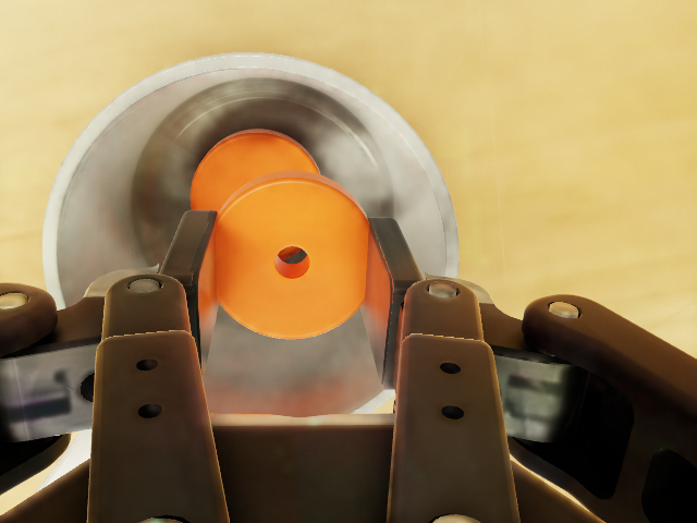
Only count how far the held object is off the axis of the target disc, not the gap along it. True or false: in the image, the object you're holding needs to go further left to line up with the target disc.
True

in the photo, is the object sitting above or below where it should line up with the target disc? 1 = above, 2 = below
2
